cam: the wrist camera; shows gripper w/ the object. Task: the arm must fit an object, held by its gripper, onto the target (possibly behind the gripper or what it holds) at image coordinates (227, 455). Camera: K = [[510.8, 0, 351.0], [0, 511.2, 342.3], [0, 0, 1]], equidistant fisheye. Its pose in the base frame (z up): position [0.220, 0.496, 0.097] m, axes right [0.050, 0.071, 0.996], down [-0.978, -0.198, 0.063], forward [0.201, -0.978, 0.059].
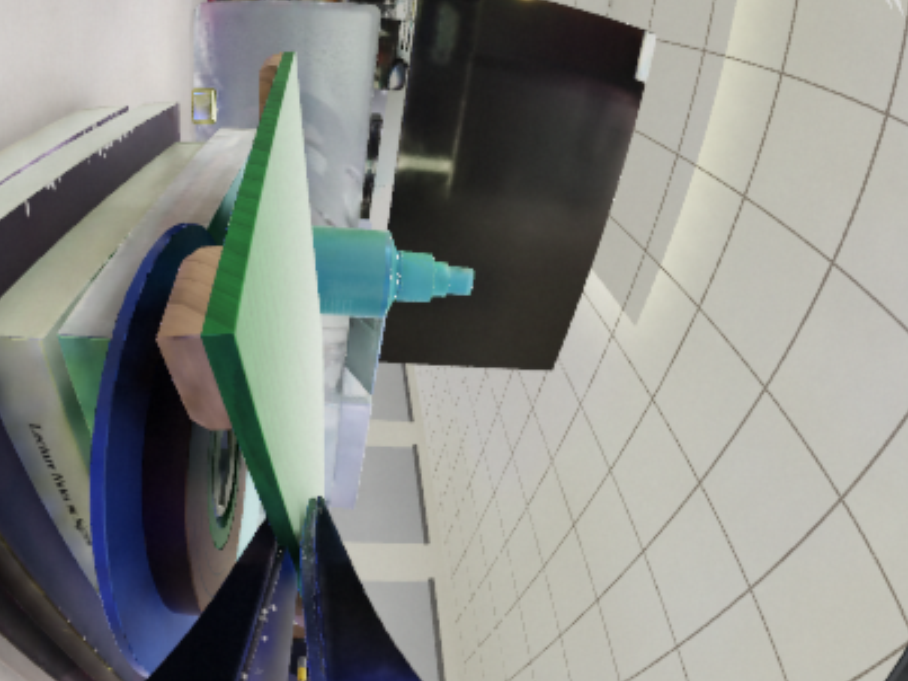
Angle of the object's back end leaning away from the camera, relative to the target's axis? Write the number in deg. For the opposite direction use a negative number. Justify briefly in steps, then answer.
If it were straight, the object would be seen about 84° from end-on
It's seen about 81° from end-on
Its back end leans 84 - 81 = 3° toward the camera, so its leading end points away from the camera
Final answer: -3

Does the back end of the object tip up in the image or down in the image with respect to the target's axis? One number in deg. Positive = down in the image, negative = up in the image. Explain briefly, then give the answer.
Leading end at (271, 340)
10 mm back along its center line: (306, 338)
If it were straight, that would be at (306, 342)
The difference has a component of 3.9 px up in the image
At about 3.5 px/mm, that's 3.9 / 3.5 = 1.1 mm
Its back end leans asin(1.1 / 10) = 6° that way, so its leading end points down in the image
Final answer: -6

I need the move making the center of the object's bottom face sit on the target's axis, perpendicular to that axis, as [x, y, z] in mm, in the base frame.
[-33.5, -5.9, 0.0]

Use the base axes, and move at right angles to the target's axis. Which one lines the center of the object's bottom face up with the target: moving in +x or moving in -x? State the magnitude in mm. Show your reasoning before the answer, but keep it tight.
Move down in the image ≈ 33.9 mm, along [-1.00, -0.08, 0.00]
Move away from the camera ≈ 3.2 mm, along [0.08, -1.00, 0.00]
x: 33.9 × -1.0 + 3.2 × 0.08 = -33.6 mm
Final answer: 33.6 mm -x
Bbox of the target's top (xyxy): [187, 291, 250, 617]
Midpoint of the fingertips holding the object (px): (292, 509)
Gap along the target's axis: 11.1 mm
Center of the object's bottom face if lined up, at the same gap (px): (265, 458)
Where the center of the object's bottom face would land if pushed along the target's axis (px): (233, 338)
